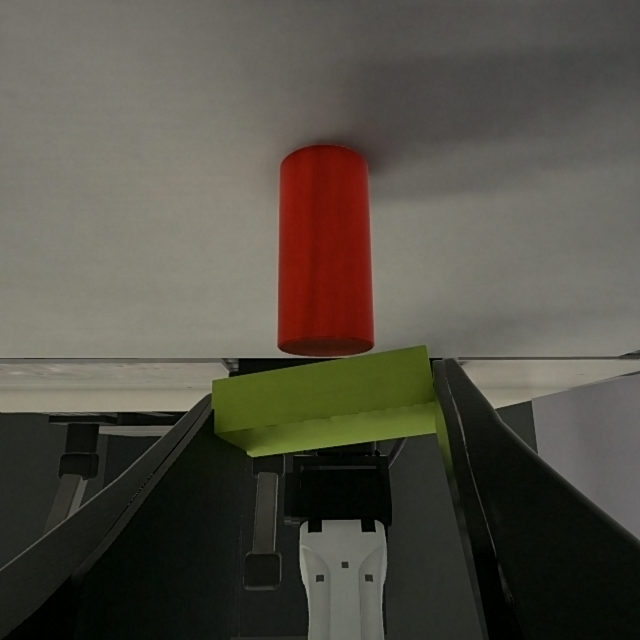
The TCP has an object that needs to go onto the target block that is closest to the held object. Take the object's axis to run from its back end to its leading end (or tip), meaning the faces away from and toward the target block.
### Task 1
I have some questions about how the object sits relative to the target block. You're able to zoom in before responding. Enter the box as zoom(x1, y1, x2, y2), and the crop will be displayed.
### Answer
zoom(160, 250, 480, 570)
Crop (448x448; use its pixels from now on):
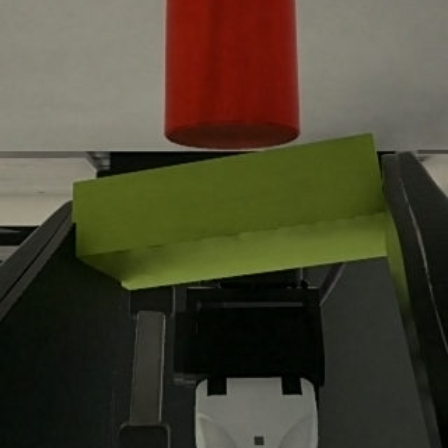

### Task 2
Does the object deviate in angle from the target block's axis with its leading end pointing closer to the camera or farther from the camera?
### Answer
Farther

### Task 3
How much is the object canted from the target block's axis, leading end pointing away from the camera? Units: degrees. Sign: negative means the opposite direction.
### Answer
13

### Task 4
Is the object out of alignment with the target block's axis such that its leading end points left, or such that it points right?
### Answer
Left

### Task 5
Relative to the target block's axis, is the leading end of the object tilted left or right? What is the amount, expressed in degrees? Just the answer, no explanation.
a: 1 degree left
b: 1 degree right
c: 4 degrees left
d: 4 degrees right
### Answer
c

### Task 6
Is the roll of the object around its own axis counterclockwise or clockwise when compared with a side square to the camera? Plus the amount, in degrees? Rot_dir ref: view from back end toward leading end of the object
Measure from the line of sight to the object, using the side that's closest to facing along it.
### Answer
Counterclockwise, 12 degrees

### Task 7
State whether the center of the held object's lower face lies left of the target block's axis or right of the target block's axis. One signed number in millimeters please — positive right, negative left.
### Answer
0.4

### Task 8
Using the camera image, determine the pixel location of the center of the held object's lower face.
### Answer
(234, 183)

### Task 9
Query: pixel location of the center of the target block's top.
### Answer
(232, 137)

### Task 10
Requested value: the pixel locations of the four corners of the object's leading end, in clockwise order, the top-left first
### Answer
(72, 181), (372, 131), (382, 185), (128, 224)

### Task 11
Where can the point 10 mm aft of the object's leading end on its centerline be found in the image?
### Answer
(239, 238)

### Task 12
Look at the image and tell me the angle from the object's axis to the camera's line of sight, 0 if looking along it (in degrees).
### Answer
69 degrees

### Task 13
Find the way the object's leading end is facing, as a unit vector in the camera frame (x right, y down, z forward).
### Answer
[-0.07, -0.88, 0.47]

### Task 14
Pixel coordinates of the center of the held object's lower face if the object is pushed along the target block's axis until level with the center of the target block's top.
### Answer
(234, 137)
